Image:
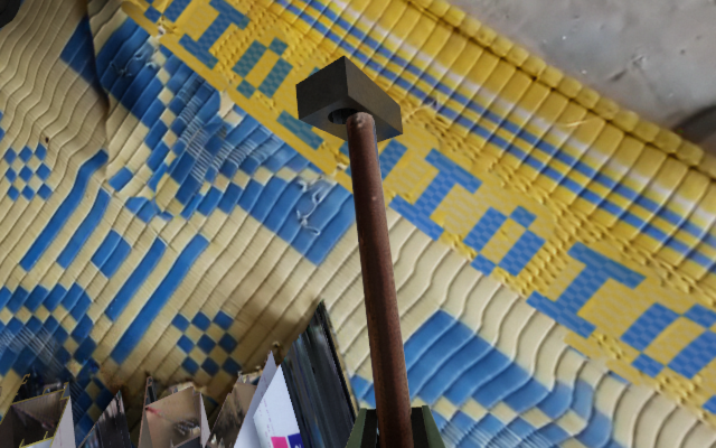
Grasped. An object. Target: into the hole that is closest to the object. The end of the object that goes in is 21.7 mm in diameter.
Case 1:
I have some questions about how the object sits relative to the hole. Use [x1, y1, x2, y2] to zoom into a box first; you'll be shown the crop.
[270, 80, 450, 260]
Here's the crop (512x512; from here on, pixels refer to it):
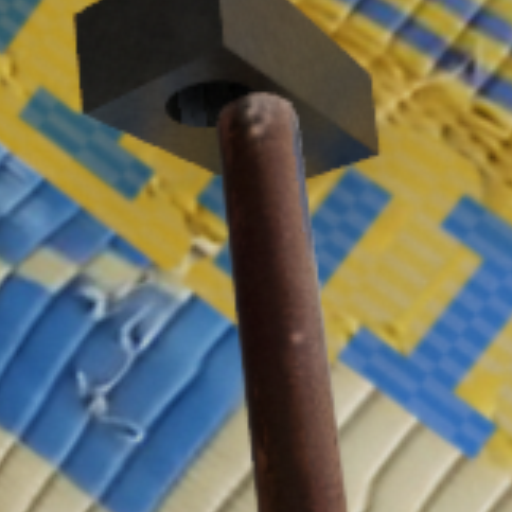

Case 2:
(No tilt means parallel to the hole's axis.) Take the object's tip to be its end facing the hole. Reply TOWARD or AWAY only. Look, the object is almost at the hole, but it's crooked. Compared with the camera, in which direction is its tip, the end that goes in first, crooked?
AWAY

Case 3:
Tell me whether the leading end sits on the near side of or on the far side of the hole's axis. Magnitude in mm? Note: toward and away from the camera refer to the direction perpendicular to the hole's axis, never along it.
2.1 mm to the near side

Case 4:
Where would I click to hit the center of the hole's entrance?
x=212, y=105

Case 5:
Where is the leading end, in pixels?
x=255, y=115

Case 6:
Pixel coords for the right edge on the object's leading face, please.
x=294, y=111

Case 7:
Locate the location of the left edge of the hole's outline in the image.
x=165, y=110

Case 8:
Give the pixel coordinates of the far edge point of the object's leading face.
x=256, y=137

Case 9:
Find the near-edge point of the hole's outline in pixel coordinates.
x=208, y=80

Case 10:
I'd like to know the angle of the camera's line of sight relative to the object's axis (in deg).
58

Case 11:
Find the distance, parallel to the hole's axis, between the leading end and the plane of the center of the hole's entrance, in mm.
5.2 mm

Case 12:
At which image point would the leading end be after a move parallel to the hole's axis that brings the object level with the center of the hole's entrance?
x=253, y=97

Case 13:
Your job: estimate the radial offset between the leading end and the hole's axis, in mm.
11.5
